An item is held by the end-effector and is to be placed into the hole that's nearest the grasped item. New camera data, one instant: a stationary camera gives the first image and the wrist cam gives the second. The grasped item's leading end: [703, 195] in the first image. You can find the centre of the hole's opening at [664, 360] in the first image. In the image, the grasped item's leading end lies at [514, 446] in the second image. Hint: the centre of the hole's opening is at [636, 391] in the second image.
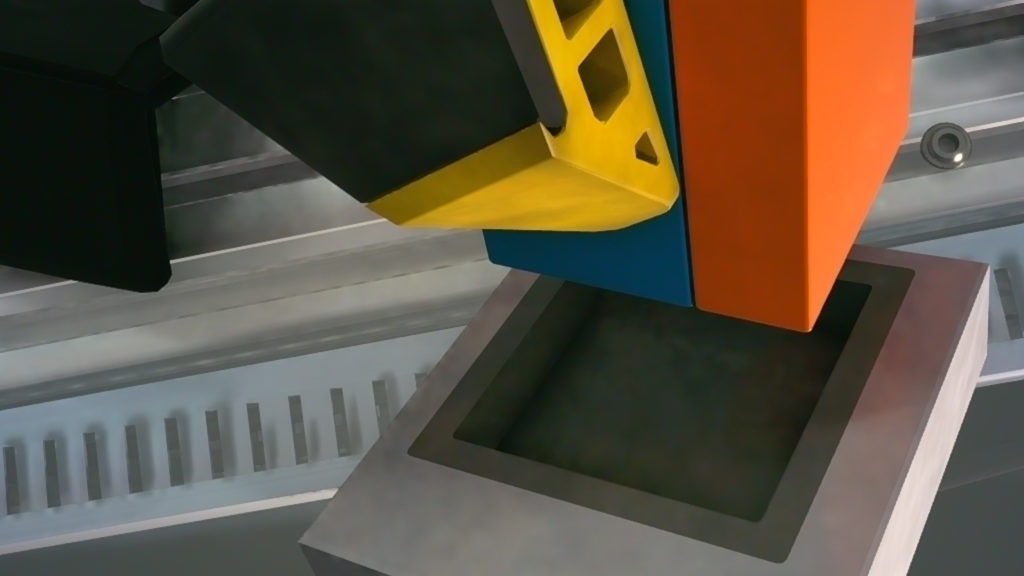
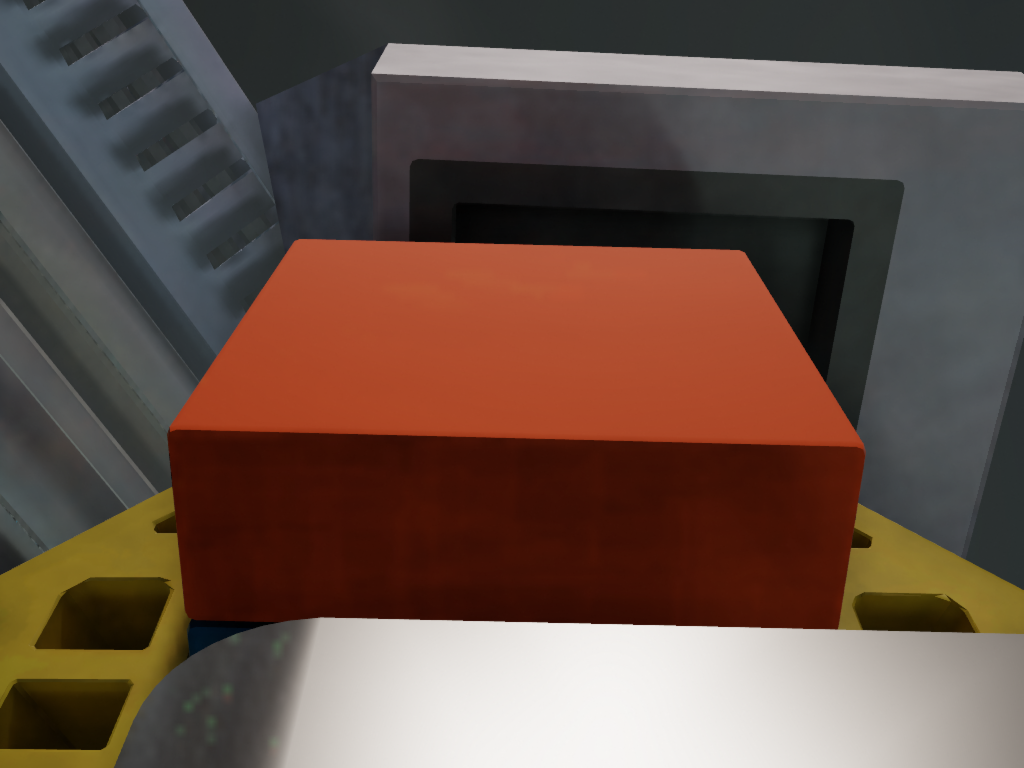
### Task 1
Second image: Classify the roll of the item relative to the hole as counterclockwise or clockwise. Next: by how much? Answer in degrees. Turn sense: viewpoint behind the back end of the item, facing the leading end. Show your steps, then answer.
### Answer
Across its leading end, its midline runs from [303, 440] to [724, 451]
Matched to the hole, that would run from [303, 436] to [724, 455]
So it's rolled about 1° counterclockwise
Answer: 1° counterclockwise
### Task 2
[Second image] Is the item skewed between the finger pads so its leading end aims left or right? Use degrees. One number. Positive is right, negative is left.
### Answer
0
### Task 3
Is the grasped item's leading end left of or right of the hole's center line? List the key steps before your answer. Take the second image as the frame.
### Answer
Leading end at [514, 446], hole at [636, 391]
Gap along the axis ≈ 23.2 mm
Pushed straight in, it lands at [515, 370]
Its miss has a component of 118.5 px left
Scale that way ≈ 6.64 px/mm
Offset = 118.5 / 6.64 = 17.8 mm
Answer: Left
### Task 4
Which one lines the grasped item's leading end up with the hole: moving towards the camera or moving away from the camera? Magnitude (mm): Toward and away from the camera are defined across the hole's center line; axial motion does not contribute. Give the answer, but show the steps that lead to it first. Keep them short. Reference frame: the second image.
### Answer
The second image: leading end at [514, 446], hole at [636, 391]
The first image: leading end at [703, 195], hole at [664, 360]
Let g be the gap along the axis, d the offset away from the second image's camera, and s the offset to the right in the second image
s ≈ -17.9 mm
In the second image it looks 4.1 mm out along the axis: 0.46 g + 0.88 d + 0.1 s = 4.1
In the first image it looks 26.7 mm out along the axis: 0.73 g + 0.27 d - 0.63 s = 26.7
Solving: g = 23.1 mm, d = -5.4 mm
Answer: 5.4 mm away
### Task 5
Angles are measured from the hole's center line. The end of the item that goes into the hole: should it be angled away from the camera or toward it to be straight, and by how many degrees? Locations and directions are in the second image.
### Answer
Toward the camera, 4°
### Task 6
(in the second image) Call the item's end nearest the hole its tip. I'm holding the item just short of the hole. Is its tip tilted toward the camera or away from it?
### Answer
Away from the camera.
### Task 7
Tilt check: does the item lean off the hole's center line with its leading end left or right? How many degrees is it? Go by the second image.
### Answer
0°
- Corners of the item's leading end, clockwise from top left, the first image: [623, 90], [909, 129], [810, 335], [487, 264]
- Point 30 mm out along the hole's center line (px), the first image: [638, 226]
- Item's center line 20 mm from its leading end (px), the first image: [695, 96]
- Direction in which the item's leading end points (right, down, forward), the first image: [0.17, 0.75, 0.64]
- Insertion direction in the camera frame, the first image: [0.22, 0.76, 0.61]
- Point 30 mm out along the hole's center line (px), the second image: [656, 496]
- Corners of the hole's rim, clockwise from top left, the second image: [452, 202], [855, 219], [794, 553], [445, 539]
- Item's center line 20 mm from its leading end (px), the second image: [512, 521]
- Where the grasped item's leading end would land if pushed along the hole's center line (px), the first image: [718, 296]
